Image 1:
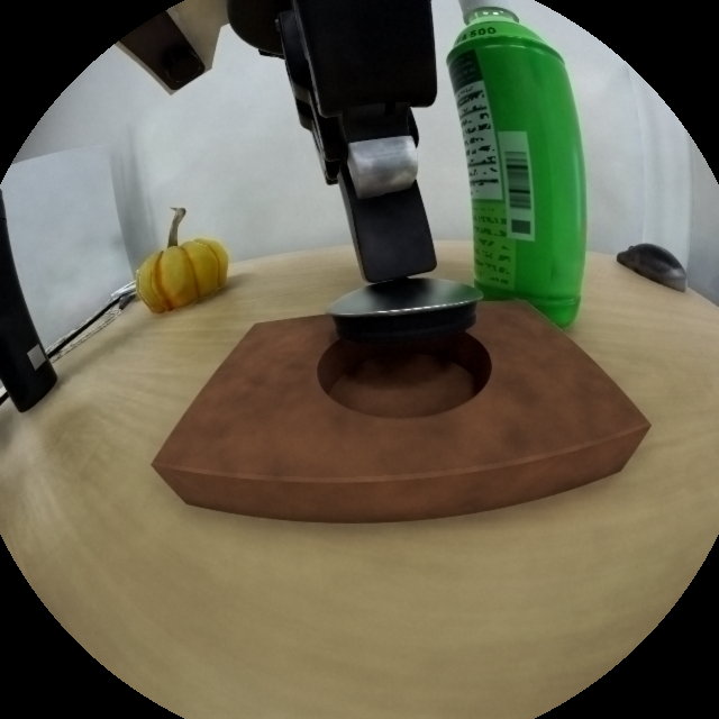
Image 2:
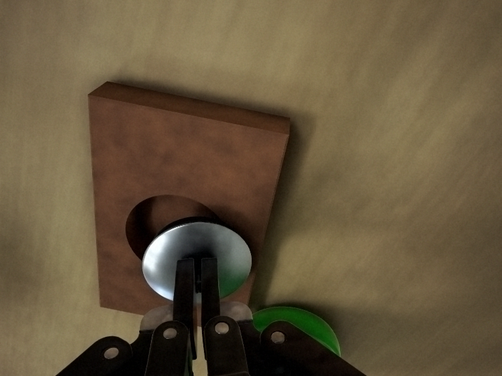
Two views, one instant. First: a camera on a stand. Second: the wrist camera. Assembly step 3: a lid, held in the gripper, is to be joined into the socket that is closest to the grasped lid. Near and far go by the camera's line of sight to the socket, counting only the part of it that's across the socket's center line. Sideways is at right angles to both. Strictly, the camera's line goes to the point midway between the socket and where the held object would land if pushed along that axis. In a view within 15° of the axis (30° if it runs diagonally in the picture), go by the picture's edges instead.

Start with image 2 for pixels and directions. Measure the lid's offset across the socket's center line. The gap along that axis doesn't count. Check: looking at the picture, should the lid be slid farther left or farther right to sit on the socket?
Farther left
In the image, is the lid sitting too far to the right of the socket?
Yes
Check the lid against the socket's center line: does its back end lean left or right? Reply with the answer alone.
Right
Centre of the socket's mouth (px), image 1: (403, 356)
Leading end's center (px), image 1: (406, 323)
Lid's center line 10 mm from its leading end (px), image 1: (402, 293)
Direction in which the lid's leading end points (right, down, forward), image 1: [0.14, 0.94, 0.31]
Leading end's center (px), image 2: (197, 254)
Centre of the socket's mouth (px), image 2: (177, 239)
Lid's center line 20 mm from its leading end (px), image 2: (198, 284)
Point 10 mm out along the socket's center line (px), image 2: (171, 252)
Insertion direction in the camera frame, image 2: [0.10, -0.52, 0.85]
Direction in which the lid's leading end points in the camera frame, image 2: [-0.13, -0.52, 0.84]
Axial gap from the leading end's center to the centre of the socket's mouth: 5.4 mm
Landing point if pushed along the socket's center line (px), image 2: (200, 247)
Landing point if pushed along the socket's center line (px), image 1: (407, 338)
